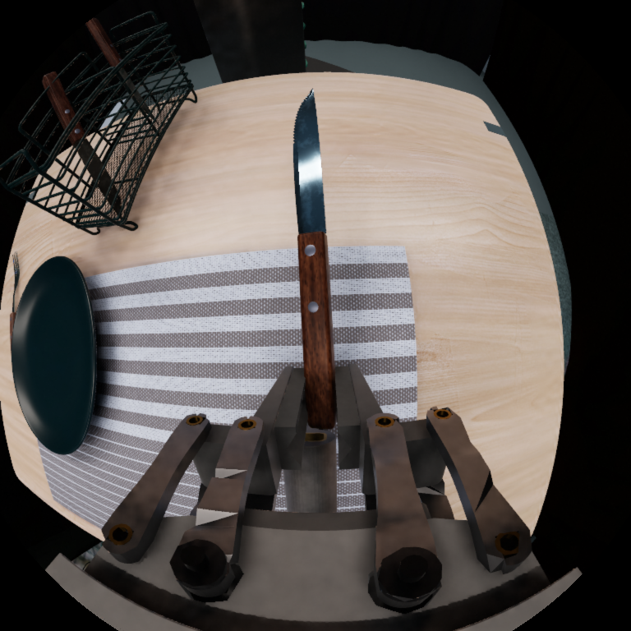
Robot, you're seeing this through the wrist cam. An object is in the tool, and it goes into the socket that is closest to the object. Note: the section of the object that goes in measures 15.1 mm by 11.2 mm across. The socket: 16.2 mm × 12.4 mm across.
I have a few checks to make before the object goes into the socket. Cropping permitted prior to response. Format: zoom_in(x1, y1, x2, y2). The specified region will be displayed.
zoom_in(240, 330, 380, 470)
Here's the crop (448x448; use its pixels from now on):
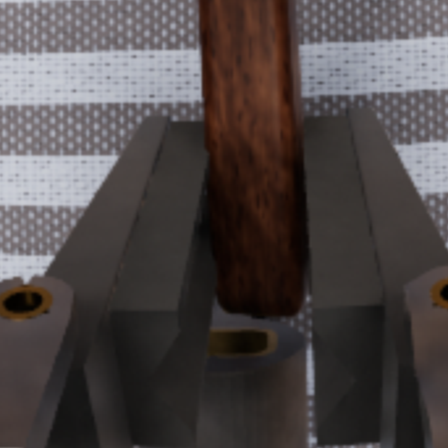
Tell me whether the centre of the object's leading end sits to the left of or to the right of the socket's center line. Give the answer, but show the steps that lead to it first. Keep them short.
Leading end at [264, 309], socket at [219, 342]
Gap along the axis ≈ 5.6 mm
Pushed straight in, it lands at [265, 340]
Its miss has a component of 46.0 px right
Scale that way ≈ 6.03 px/mm
Offset = 46.0 / 6.03 = 7.6 mm
Answer: right
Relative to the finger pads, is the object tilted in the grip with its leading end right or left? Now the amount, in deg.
0°
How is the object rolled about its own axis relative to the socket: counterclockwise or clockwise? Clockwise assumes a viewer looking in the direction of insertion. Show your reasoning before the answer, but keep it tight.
Across its leading end, its midline runs from [224, 306] to [304, 311]
Matched to the socket, that would run from [222, 310] to [305, 307]
So it's rolled about 14° clockwise
Answer: clockwise
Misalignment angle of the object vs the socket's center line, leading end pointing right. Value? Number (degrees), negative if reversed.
+1
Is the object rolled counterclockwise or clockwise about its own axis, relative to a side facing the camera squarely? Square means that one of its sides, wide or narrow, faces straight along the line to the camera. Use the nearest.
clockwise
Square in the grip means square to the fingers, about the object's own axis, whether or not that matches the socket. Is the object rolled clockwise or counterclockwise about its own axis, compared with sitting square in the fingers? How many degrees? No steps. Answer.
13° clockwise
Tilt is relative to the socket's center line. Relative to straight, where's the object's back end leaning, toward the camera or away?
It's leaning toward the camera.
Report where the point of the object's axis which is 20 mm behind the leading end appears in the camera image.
[258, 196]
